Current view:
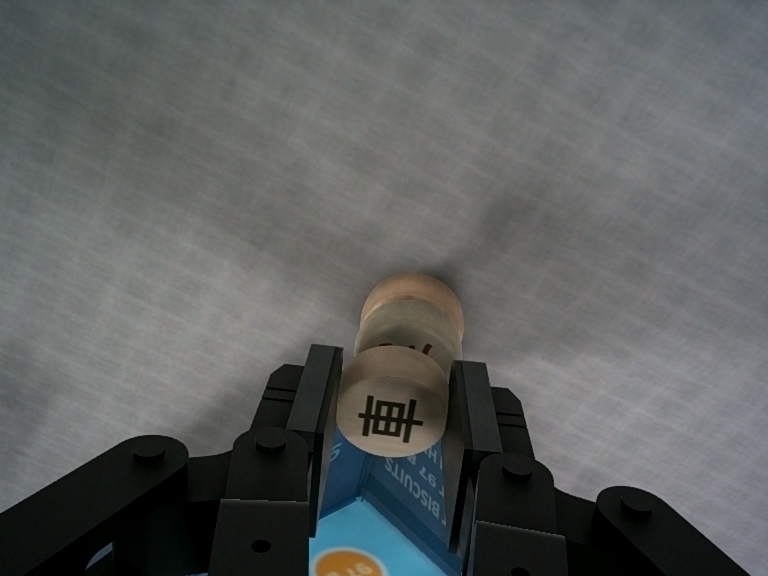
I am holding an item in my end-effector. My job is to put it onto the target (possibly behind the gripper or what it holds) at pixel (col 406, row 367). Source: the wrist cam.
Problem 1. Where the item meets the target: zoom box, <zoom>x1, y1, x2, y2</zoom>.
<zoom>310, 260, 510, 460</zoom>
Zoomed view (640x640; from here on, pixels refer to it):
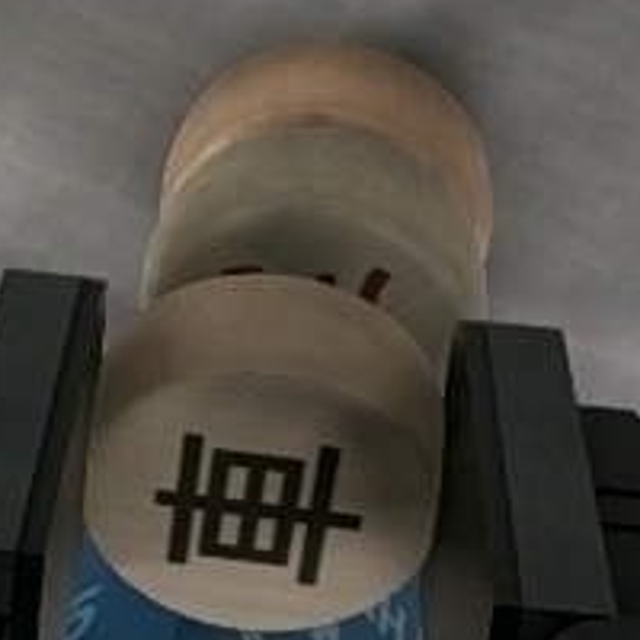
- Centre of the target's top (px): (307, 342)
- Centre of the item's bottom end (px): (268, 403)
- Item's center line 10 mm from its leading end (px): (259, 504)
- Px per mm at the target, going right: 13.9
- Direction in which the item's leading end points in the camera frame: [0.07, -0.58, 0.81]
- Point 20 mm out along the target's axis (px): (280, 532)
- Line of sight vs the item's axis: 42°
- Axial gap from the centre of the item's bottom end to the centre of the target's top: 7.7 mm
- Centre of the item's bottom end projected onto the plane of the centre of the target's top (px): (278, 334)

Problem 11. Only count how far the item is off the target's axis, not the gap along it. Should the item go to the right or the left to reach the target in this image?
The right

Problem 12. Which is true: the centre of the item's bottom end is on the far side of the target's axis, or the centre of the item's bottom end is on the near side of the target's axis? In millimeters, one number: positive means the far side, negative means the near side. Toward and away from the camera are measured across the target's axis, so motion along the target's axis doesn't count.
-0.3
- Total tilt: 3°
